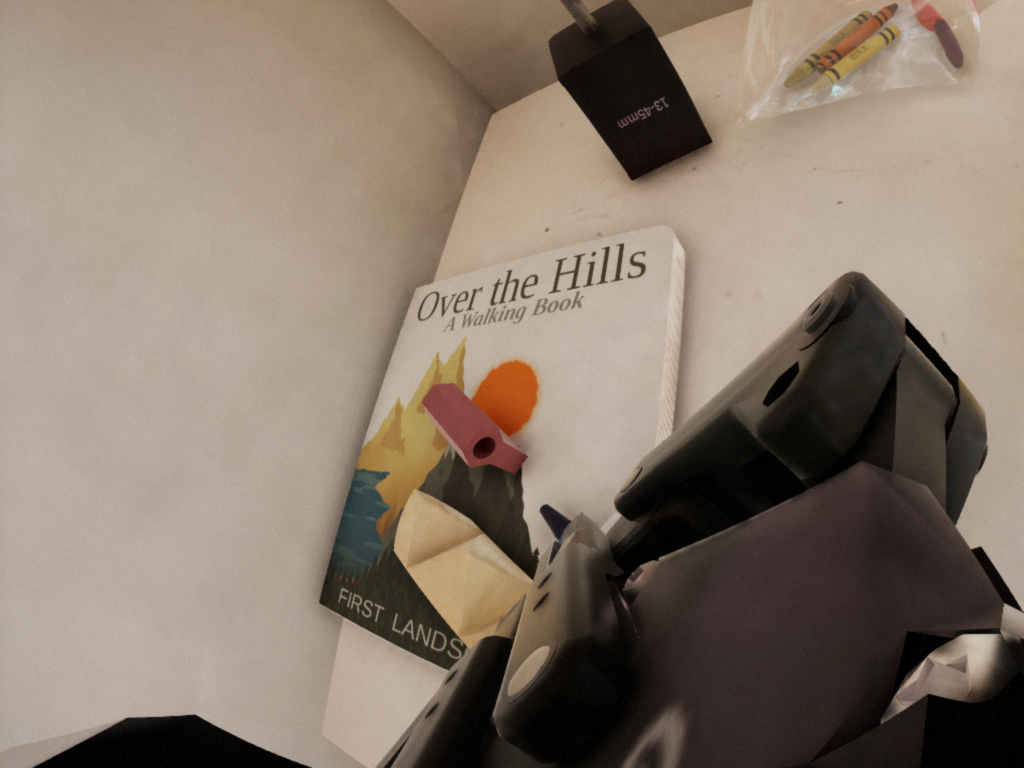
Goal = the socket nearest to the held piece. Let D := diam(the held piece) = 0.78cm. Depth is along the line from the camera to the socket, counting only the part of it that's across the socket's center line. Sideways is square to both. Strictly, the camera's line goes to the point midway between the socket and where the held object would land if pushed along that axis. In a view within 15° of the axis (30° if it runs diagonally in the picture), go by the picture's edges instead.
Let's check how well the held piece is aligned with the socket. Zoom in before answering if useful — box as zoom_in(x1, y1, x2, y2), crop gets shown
zoom_in(460, 400, 580, 520)
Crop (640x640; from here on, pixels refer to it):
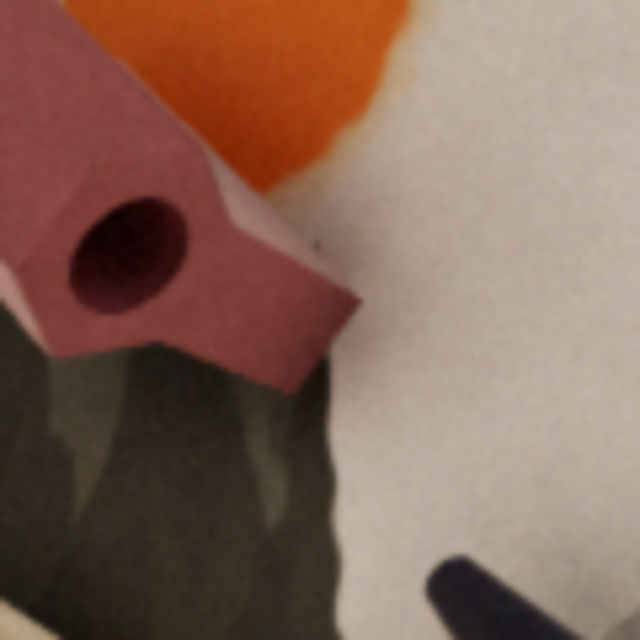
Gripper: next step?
Swing the held piece's tail end 4.8 deg toward the viewer, pivoting on its leading end. Move the held piece 1 mm to the left and 8 mm toward the viewer. Then guide it straight in.
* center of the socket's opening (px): [129, 256]
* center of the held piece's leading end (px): [443, 573]
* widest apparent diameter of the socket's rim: 137 px
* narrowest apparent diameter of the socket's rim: 95 px
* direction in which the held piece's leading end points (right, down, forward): [-0.56, -0.49, 0.67]
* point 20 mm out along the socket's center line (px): [297, 437]
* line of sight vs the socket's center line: 45.9 deg
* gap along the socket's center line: 29 mm
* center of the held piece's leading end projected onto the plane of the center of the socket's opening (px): [195, 310]
